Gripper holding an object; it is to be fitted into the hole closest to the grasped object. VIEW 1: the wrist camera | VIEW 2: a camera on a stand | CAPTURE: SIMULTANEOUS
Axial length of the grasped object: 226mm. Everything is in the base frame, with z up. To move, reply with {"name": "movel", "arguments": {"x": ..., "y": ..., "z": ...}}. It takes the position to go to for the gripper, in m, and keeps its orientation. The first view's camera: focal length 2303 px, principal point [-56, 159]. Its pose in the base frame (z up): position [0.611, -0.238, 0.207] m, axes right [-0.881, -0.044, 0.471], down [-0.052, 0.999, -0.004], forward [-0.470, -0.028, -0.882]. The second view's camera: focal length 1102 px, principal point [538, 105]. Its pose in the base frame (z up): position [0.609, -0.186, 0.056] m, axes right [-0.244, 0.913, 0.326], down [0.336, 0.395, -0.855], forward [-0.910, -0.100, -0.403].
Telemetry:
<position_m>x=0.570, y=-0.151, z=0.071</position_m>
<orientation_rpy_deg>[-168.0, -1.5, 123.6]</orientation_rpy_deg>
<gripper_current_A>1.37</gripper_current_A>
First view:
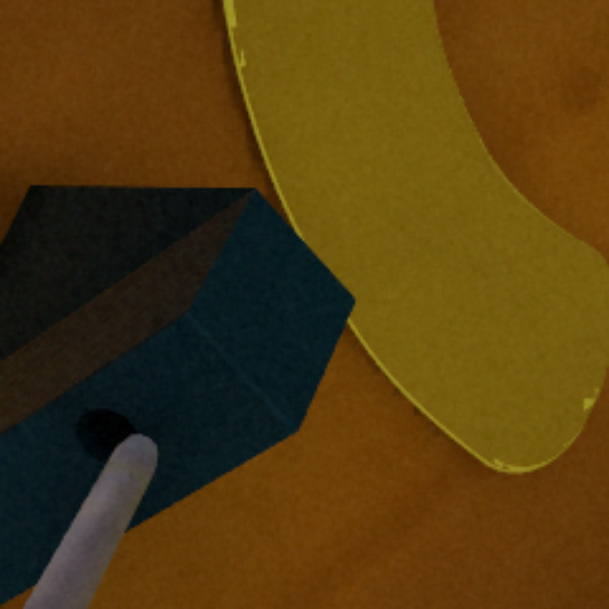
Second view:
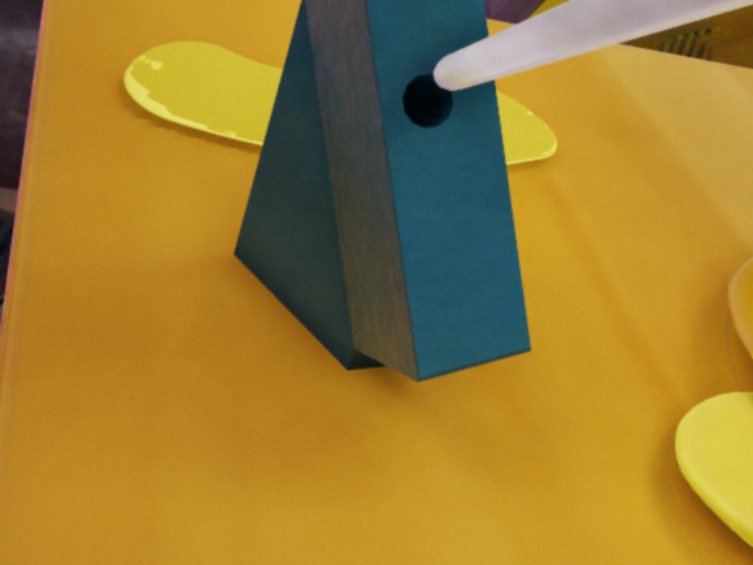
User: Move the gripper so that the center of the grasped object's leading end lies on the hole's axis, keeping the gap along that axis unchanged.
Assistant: {"name": "movel", "arguments": {"x": 0.573, "y": -0.151, "z": 0.068}}
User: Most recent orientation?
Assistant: [-168.0, -1.5, 123.6]
